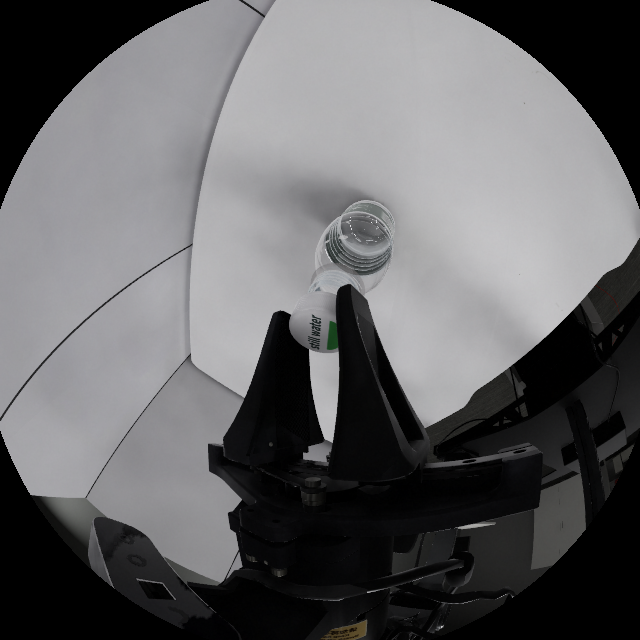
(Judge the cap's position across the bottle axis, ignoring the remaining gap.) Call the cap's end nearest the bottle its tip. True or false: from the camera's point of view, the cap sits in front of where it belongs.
False
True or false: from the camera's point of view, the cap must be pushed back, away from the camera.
False
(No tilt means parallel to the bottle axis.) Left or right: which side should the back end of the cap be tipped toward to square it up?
Left
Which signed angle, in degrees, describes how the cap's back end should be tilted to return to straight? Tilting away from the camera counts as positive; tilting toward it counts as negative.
-5°
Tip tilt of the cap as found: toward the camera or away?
As found, the tip is tilted 5° toward the camera.
